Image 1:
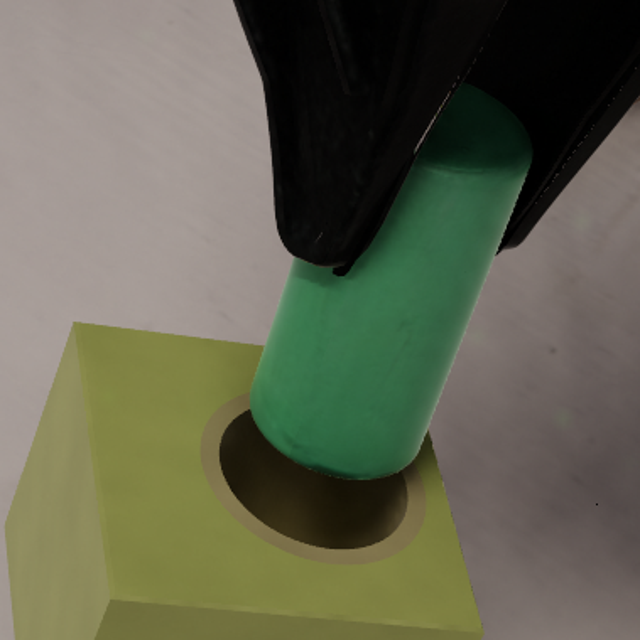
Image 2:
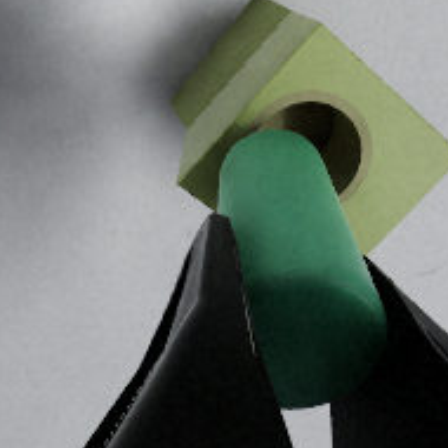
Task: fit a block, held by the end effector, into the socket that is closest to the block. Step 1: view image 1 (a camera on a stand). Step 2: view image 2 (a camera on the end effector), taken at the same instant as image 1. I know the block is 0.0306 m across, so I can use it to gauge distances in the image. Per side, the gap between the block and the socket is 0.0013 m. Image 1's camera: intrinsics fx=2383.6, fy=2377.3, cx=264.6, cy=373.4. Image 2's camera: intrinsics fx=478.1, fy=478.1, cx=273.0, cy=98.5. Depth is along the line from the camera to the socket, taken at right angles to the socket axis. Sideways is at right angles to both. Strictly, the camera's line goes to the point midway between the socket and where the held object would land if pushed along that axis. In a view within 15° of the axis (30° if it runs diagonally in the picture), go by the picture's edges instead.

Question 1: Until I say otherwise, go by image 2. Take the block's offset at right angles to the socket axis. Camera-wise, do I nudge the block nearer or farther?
nearer
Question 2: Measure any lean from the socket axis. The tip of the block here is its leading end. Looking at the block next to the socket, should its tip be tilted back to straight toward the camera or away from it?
Its tip should be tilted back away from the camera.
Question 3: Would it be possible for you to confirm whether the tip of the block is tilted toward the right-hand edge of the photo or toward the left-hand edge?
It is tilted toward the right-hand edge.
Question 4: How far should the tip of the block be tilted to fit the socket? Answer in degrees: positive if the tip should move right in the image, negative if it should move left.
-3°
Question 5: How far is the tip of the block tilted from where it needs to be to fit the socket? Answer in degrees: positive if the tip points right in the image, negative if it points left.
+3°
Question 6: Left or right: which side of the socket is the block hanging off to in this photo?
left
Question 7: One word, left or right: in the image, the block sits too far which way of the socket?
left
